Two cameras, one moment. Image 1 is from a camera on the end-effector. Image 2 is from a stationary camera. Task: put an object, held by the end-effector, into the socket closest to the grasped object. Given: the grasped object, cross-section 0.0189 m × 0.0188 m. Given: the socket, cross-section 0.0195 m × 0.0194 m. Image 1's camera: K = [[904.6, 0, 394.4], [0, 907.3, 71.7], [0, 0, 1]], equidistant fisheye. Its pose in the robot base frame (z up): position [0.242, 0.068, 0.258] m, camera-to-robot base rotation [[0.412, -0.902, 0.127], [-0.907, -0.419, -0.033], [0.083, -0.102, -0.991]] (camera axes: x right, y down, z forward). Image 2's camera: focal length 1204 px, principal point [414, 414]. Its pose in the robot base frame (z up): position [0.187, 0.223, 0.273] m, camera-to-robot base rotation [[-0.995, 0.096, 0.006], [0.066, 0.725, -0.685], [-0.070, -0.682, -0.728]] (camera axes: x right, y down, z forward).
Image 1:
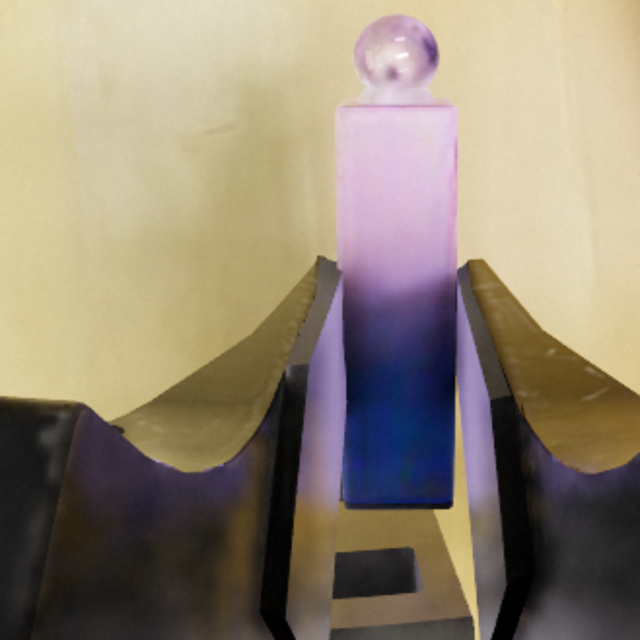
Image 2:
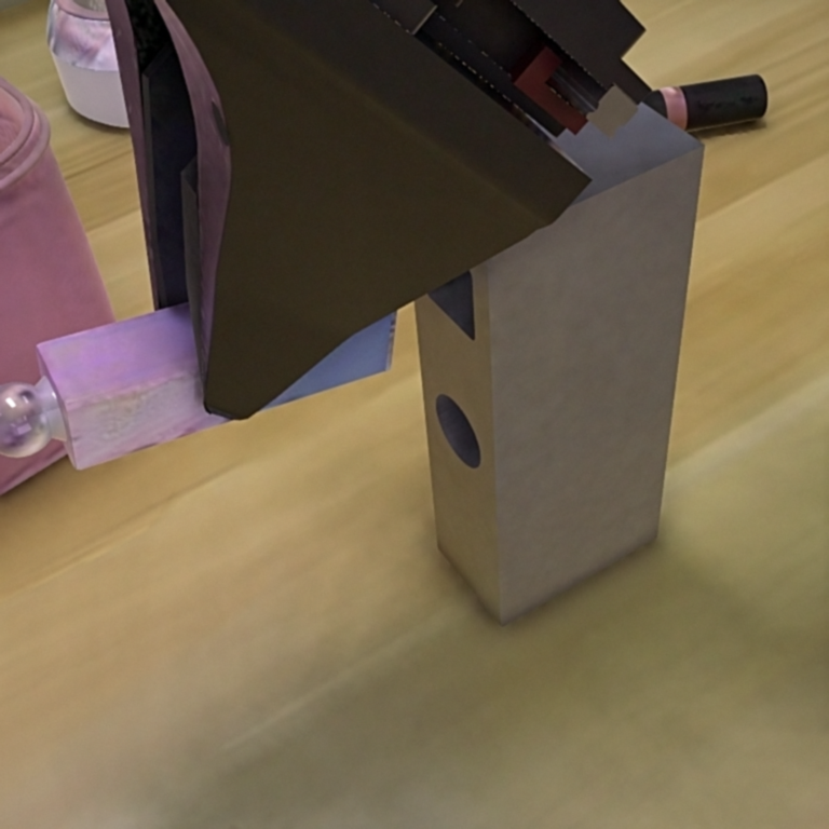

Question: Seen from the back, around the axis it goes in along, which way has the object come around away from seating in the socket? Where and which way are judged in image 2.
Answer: Clockwise
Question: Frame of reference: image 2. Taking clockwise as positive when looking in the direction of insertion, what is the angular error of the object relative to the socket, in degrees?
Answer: 5°
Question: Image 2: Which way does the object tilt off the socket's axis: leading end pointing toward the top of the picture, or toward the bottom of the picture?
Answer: Down
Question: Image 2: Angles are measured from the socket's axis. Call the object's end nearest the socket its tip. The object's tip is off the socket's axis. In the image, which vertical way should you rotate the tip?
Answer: Up
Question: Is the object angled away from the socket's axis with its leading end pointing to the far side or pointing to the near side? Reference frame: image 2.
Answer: Far side
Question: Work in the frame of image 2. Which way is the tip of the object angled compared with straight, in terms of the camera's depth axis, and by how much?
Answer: Away from the camera, 4°
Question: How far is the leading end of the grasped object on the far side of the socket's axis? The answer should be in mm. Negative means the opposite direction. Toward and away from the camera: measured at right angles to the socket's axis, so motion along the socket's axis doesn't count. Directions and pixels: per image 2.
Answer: 9.6
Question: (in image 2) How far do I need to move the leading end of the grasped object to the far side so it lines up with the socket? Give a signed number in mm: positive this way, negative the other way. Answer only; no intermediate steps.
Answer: -9.6
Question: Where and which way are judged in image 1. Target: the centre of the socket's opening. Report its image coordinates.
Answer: [363, 572]
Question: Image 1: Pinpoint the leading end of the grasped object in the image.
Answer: [398, 486]
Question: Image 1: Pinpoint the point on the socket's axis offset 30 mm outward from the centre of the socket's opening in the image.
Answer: [351, 413]
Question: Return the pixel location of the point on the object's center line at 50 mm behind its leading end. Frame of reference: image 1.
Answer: [397, 213]
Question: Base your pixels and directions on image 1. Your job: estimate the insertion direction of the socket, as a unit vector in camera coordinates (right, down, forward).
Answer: [0.06, 0.99, -0.10]
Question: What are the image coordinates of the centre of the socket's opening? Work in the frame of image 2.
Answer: [447, 283]
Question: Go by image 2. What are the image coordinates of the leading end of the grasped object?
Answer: [374, 312]
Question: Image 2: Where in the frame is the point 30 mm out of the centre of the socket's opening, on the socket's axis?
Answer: [321, 342]
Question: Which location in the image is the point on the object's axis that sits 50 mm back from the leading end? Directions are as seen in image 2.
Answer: [148, 380]
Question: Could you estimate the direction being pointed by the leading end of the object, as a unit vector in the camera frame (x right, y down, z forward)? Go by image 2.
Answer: [0.87, -0.30, 0.39]
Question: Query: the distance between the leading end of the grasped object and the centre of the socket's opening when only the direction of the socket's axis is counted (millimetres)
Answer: 14.0 mm
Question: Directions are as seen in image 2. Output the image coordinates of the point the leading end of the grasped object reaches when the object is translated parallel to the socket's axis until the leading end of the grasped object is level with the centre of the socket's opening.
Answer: [430, 286]
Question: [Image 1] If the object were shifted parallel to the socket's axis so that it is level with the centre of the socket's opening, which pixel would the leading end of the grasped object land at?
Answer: [403, 555]
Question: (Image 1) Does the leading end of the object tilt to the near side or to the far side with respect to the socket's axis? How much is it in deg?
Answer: Far side, 8 degrees
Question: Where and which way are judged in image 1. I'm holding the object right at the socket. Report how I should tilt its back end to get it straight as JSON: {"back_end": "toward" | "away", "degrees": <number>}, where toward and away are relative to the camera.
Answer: {"back_end": "away", "degrees": 8}
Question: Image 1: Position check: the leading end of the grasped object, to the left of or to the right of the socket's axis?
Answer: Right
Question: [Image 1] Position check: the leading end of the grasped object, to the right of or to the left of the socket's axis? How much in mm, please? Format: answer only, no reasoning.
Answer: Right, 7.2 mm
